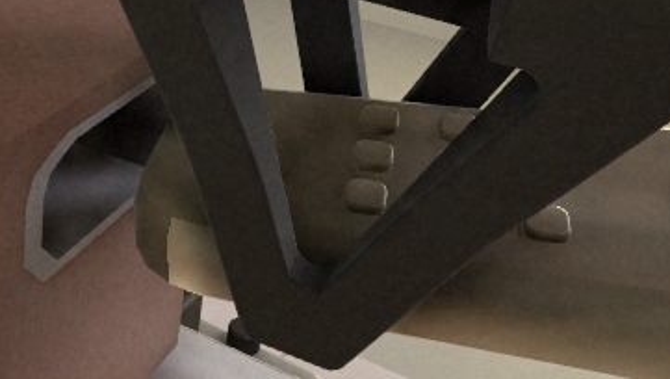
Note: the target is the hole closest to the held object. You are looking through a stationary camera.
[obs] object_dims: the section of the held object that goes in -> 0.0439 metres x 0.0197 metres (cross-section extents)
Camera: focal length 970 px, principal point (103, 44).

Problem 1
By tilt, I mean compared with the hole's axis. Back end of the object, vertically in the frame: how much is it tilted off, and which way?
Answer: 11°, up

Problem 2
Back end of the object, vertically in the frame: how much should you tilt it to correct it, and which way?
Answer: 11°, down

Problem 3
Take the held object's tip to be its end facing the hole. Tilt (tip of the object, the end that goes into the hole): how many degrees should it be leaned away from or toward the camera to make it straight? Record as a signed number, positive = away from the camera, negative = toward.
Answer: 6°

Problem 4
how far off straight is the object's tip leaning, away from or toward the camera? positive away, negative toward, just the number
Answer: -6°
